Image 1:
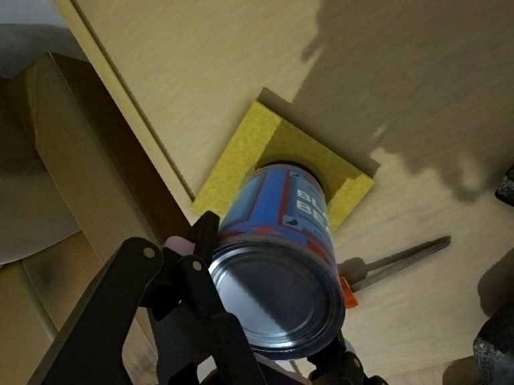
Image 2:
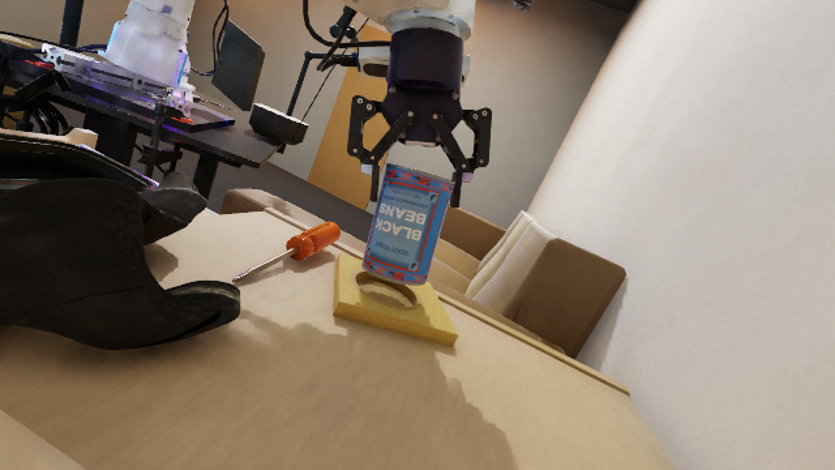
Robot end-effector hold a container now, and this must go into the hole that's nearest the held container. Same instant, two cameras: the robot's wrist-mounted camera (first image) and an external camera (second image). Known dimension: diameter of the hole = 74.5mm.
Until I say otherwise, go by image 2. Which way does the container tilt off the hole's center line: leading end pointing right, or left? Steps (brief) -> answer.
Leading end at (393, 273)
50 mm back along its center line: (405, 230)
If it were straight, that would be at (411, 232)
The difference has a component of 7.0 px left
At about 0.92 px/mm, that's 7.0 / 0.92 = 7.6 mm
Its tail end leans asin(7.6 / 50) = 9° that way, so its leading end points right
Answer: right

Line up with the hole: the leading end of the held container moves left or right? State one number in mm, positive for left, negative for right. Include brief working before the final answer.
Leading end at (393, 273), hole at (386, 288)
Gap along the axis ≈ 19.4 mm
Pushed straight in, it lands at (387, 288)
Its miss has a component of 0.4 px right
Scale that way ≈ 0.89 px/mm
Offset = 0.4 / 0.89 = 0.4 mm
Answer: 0.4

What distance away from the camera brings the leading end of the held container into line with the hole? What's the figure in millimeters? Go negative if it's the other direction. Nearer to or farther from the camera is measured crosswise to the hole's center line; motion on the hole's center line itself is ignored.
0.1

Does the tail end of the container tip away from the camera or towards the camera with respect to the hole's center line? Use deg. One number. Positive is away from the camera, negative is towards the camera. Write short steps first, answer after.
If it were straight, the container would be seen about 71° from end-on
It's seen about 76° from end-on
Its tail end leans 76 - 71 = 5° away from the camera, so its leading end points towards the camera
Answer: 5

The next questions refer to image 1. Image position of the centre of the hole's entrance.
(283, 199)

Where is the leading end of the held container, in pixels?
(281, 204)

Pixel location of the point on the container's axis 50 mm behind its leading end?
(275, 235)

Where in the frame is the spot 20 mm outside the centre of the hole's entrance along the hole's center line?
(281, 205)

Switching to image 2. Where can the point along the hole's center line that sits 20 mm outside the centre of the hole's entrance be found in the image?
(393, 272)

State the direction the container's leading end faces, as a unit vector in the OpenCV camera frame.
[-0.26, 0.96, 0.13]

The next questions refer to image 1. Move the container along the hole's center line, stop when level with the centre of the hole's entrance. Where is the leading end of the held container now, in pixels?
(283, 199)

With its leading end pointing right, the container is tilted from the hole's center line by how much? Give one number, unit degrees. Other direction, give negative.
-5

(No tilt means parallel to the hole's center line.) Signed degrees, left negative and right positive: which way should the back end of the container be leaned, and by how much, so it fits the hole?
-5°
